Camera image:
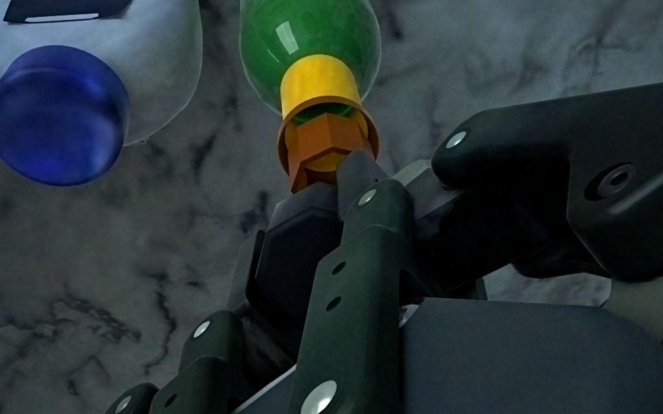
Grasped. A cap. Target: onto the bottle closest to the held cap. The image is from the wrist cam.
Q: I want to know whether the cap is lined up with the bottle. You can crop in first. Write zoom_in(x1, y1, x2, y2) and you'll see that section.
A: zoom_in(220, 130, 420, 330)
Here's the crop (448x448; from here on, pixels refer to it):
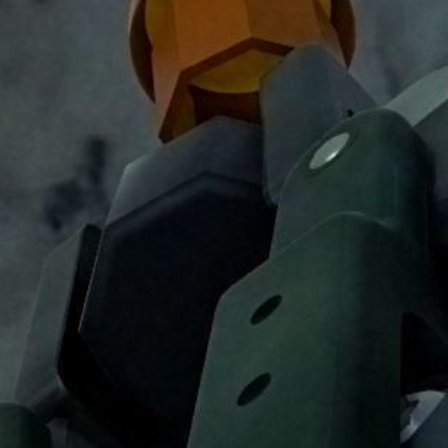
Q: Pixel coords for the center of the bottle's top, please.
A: (258, 124)
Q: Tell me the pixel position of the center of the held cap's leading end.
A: (237, 239)
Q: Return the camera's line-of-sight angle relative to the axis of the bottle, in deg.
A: 33
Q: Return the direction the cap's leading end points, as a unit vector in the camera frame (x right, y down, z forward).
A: [0.04, -0.30, 0.95]
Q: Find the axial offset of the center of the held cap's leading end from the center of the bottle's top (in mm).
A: 18.3
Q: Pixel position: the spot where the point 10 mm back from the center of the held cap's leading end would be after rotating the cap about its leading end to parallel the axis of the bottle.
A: (246, 299)
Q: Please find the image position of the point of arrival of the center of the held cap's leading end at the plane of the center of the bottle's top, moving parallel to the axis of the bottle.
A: (223, 141)
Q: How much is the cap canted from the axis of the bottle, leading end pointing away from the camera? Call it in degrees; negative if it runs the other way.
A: +17
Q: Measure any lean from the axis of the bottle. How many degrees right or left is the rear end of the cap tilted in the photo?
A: 5° left.
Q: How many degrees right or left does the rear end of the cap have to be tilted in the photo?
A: 5° right.
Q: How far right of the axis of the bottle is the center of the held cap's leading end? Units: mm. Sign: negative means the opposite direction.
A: -4.1
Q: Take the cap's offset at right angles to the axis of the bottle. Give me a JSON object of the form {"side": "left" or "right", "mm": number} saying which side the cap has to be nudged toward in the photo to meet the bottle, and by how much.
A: {"side": "right", "mm": 4.1}
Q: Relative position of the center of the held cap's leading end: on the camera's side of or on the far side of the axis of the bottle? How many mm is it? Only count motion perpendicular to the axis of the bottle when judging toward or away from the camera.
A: 1.4 mm to the far side
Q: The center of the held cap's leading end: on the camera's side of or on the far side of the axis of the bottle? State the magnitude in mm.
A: 1.4 mm to the far side
